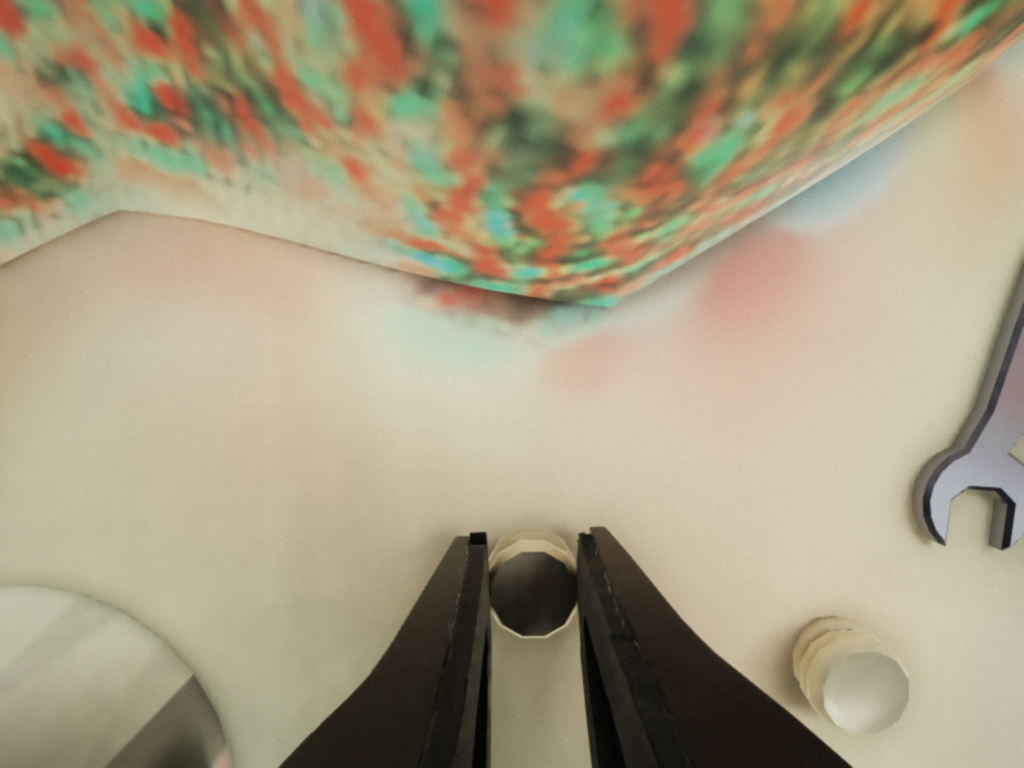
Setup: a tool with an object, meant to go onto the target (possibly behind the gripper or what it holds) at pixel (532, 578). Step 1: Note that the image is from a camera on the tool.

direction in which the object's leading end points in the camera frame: [0.01, 0.00, 1.00]
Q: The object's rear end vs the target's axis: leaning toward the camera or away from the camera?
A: toward
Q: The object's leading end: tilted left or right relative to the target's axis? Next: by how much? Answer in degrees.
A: 0°
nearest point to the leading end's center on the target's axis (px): (532, 585)
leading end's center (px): (532, 584)
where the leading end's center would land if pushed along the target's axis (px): (532, 576)
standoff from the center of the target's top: 3.3 mm
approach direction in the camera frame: [0.00, -0.07, 1.00]
